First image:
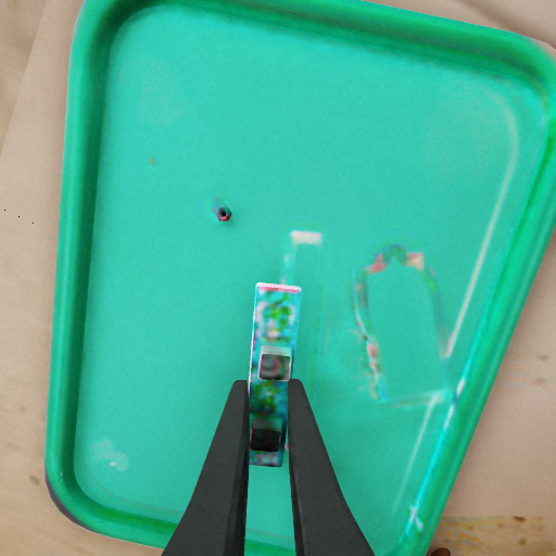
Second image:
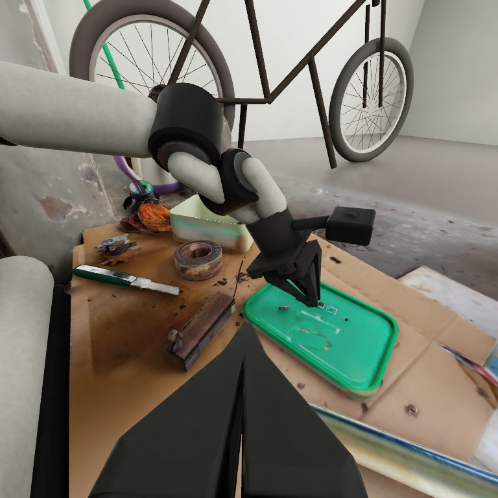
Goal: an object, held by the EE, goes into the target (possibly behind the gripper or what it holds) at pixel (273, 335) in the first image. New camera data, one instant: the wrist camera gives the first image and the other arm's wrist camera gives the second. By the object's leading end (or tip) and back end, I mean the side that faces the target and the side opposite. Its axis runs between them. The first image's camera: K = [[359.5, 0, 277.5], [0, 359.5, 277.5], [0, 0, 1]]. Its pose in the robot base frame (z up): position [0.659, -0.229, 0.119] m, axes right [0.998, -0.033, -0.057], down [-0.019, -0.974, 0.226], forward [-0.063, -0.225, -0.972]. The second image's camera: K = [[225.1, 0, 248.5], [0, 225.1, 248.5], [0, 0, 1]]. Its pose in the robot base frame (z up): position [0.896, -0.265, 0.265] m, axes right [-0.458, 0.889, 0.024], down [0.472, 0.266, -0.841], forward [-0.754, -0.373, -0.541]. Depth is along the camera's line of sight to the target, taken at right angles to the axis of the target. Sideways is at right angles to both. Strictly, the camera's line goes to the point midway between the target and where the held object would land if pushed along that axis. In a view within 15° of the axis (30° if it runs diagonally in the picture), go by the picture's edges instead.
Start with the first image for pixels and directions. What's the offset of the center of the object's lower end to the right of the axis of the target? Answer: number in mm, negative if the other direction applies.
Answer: 1.4
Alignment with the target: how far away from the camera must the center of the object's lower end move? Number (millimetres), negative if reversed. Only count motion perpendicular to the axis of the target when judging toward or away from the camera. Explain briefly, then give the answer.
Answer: The first image: leading end at (270, 380), target at (273, 335)
The second image: leading end at (315, 304), target at (317, 314)
Let g be the gap along the axis, d the offset away from the first image's camera, and s the offset to the right in the first image
s ≈ 1.4 mm
In the first image it looks 12.3 mm out along the axis: 0.38 g + 0.92 d - 0.01 s = 12.3
In the second image it looks 11.9 mm out along the axis: 0.7 g + 0.16 d - 0.7 s = 11.9
Solving: g = 16.9 mm, d = 6.4 mm
Answer: -6.4
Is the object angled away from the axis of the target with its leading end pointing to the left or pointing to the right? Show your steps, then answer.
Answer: Leading end at (270, 380)
10 mm back along its center line: (270, 403)
If it were straight, that would be at (267, 400)
The difference has a component of 3.7 px to the right
At about 3.98 px/mm, that's 3.7 / 3.98 = 0.9 mm
Its back end leans asin(0.9 / 10) = 5° that way, so its leading end points to the left
Answer: Left
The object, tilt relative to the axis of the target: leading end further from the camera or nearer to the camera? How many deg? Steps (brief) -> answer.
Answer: Leading end at (270, 380)
10 mm back along its center line: (270, 403)
If it were straight, that would be at (267, 400)
The difference has a component of 2.6 px further from the camera
At about 3.55 px/mm, that's 2.6 / 3.55 = 0.7 mm
Its back end leans asin(0.7 / 10) = 4° that way, so its leading end points nearer to the camera
Answer: Nearer, 4°
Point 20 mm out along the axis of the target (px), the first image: (268, 364)
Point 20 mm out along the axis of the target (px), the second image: (320, 304)
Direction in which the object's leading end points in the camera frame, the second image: [0.09, 0.82, 0.56]
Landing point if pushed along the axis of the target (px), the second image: (313, 313)
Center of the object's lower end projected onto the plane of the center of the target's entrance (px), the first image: (274, 354)
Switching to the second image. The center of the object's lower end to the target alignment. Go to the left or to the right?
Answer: Right
